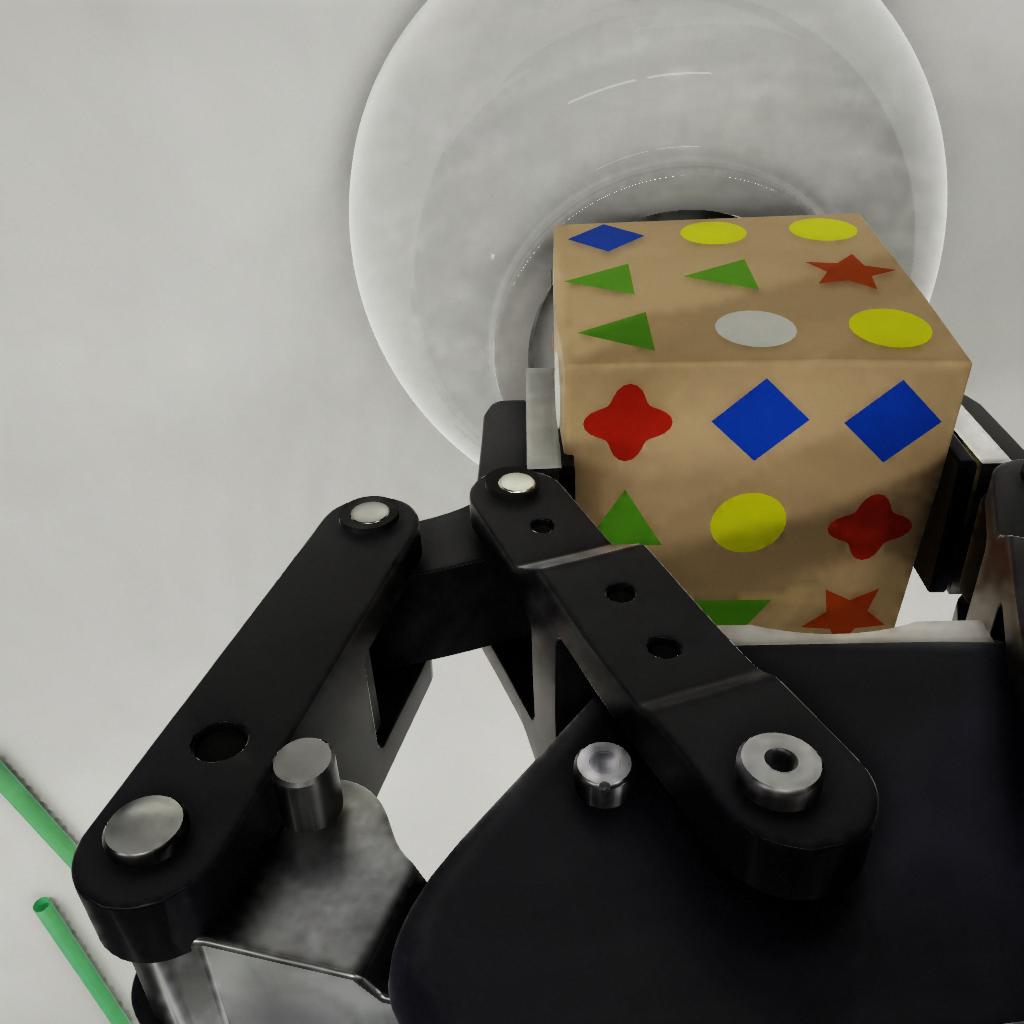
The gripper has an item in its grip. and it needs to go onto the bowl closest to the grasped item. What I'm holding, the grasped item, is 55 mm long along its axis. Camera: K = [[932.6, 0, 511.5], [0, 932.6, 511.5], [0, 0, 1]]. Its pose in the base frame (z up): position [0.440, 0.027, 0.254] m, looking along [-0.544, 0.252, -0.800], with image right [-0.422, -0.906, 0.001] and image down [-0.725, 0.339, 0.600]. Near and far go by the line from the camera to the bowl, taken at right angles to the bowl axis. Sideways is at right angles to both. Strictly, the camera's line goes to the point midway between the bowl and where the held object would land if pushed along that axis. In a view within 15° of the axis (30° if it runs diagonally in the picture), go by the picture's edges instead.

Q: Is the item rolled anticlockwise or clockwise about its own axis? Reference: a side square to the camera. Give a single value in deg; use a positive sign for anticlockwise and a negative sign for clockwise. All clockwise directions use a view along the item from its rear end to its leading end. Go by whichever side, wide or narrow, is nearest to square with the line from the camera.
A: -19
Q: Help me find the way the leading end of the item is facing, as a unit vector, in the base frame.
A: [-0.01, -0.01, -1.00]
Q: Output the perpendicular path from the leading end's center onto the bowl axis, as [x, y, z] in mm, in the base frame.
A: [-3.3, 3.5, 0.0]
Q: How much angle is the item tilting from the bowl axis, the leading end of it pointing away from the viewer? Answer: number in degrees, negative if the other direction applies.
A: +1
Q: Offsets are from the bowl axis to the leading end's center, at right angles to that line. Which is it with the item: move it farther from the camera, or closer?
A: Move it farther from the camera, 3.5 mm.
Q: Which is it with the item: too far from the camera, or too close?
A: Too close to the camera, 3.5 mm.
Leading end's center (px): (693, 353)
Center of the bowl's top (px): (676, 356)
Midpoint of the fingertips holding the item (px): (706, 414)
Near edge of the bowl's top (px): (620, 186)
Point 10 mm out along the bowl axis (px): (683, 380)
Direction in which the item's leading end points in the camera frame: [0.01, -0.60, 0.80]
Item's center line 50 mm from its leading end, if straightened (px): (745, 506)
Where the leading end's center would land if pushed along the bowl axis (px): (687, 336)
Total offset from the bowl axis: 4.8 mm
